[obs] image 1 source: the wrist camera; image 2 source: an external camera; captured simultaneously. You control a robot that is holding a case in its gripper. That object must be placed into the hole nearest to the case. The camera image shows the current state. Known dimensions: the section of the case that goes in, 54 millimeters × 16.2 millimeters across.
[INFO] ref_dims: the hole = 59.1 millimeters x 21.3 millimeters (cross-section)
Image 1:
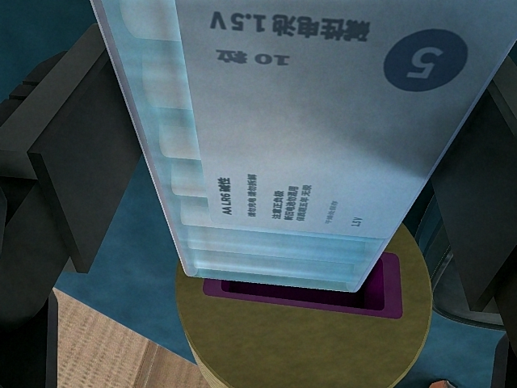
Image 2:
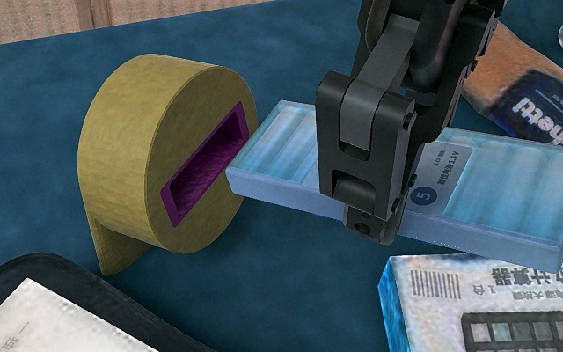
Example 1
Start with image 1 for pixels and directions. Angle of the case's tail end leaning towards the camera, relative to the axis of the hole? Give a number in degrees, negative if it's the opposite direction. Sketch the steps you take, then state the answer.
If it were straight, the case would be seen about 25° from end-on
It's seen about 22° from end-on
Its tail end leans 25 - 22 = 3° nearer to the camera, so its leading end points further from the camera
Answer: 3

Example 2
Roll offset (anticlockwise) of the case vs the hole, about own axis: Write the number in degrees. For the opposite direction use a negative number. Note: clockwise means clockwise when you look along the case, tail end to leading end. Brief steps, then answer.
Across its leading end, its midline runs from [189, 254] to [357, 270]
Matched to the hole, that would run from [189, 252] to [357, 272]
So it's rolled about 1° anticlockwise
Answer: 1

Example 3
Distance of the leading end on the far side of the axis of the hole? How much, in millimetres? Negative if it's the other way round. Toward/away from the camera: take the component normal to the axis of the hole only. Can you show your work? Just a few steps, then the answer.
Image 1: leading end at [272, 262], hole at [303, 273]
Image 2: leading end at [256, 144], hole at [208, 161]
Let g be the gap along the axis, d the offset away from image 1's camera, and s the offset to the right in image 1
s ≈ -11.0 mm
In image 1 it looks 0.7 mm out along the axis: 0.42 g + 0.9 d + 0.07 s = 0.7
In image 2 it looks 19.7 mm out along the axis: 0.84 g + 0.38 d - 0.39 s = 19.7
Solving: g = 22.3 mm, d = -8.8 mm
Answer: -8.8

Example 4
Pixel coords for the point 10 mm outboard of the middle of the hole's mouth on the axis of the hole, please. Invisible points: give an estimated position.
[306, 261]

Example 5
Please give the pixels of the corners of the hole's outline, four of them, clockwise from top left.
[229, 239], [382, 257], [384, 311], [219, 291]

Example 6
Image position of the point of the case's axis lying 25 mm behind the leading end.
[276, 227]

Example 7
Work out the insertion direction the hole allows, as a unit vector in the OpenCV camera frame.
[-0.02, 0.56, 0.83]

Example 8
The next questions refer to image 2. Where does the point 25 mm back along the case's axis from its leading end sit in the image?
[300, 153]

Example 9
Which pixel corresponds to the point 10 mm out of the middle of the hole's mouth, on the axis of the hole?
[225, 166]

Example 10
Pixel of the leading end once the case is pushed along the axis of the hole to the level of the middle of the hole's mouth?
[218, 135]

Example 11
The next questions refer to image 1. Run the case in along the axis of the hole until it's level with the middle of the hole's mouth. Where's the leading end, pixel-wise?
[269, 289]
